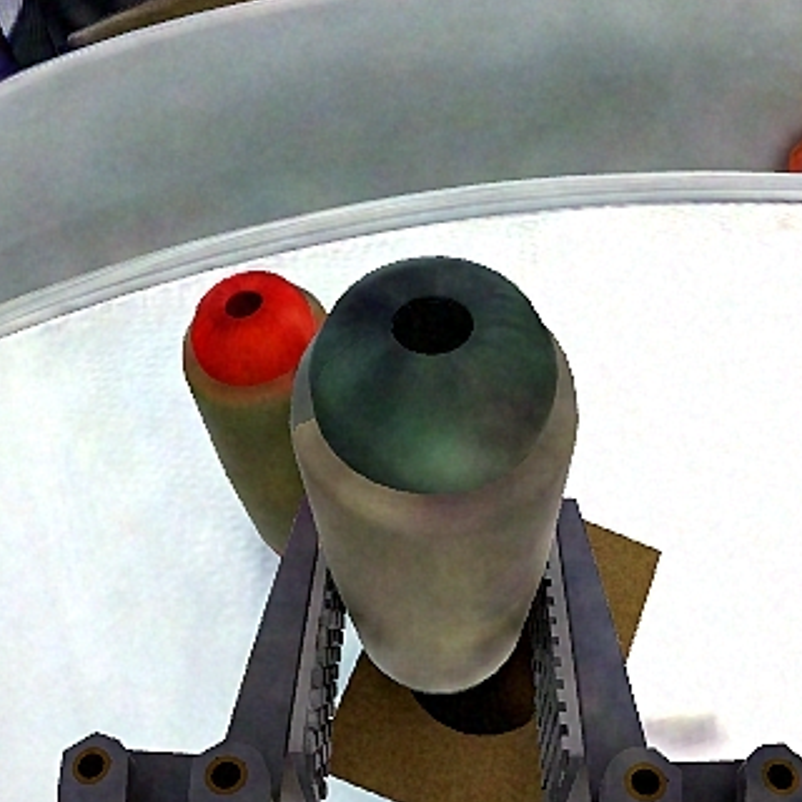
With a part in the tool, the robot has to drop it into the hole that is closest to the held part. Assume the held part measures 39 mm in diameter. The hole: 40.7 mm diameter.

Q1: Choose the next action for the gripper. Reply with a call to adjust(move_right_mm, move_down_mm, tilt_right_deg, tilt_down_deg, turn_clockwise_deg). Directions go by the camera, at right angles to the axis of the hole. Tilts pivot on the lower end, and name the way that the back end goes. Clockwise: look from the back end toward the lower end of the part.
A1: adjust(11.3, 7.4, 2, 0, 0)
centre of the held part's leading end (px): [439, 618]
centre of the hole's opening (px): [484, 653]
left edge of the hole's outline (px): [402, 652]
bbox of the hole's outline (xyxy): [402, 575, 564, 735]
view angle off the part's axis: 14.3 degrees
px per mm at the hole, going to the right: 4.0
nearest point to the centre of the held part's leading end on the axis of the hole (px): [486, 648]
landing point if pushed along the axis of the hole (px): [439, 624]
